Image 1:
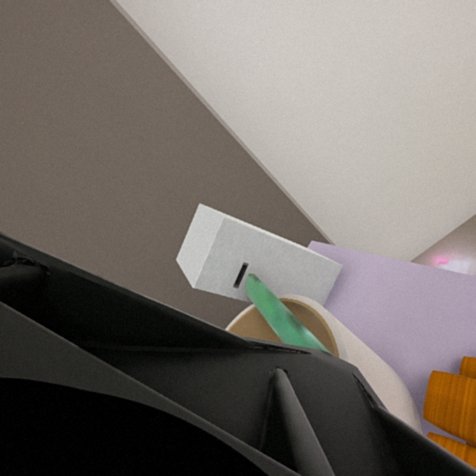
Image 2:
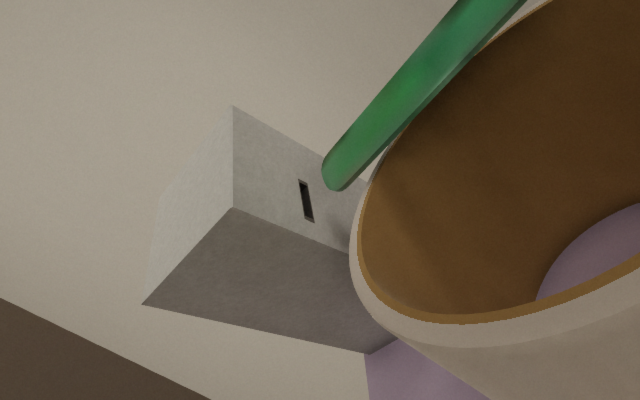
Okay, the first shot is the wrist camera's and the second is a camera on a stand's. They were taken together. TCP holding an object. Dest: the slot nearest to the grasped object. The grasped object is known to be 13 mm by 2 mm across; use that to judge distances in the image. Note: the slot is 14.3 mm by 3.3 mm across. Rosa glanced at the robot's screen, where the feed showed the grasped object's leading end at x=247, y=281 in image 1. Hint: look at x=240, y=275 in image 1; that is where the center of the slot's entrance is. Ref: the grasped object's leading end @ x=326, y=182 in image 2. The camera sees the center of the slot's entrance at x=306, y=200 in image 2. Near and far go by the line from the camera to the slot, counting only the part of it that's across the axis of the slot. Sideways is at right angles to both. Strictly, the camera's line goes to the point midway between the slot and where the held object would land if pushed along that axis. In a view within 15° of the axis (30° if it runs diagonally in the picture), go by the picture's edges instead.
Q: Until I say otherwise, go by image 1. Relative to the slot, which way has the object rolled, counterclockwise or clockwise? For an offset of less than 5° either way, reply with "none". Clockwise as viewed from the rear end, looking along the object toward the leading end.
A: counterclockwise

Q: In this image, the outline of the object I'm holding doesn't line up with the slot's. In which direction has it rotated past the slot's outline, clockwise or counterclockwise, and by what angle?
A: Counterclockwise, 13°.

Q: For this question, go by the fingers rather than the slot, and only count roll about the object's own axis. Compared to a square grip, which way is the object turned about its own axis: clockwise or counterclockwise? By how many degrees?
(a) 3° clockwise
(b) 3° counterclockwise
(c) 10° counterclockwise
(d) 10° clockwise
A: c

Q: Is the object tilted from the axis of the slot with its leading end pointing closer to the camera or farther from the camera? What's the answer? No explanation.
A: farther

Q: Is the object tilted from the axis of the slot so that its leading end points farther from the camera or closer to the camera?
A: farther
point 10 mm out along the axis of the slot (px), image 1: x=247, y=281
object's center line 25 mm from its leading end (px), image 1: x=263, y=299
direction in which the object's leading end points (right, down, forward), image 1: [-0.29, -0.24, 0.93]
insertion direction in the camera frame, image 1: [-0.39, -0.26, 0.88]
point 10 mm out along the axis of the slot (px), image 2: x=327, y=180
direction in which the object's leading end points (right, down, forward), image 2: [-0.57, 0.61, 0.55]
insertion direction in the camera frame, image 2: [-0.65, 0.59, 0.48]
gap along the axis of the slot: 9.2 mm
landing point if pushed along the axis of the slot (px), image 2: x=307, y=200
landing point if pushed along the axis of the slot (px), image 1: x=241, y=275
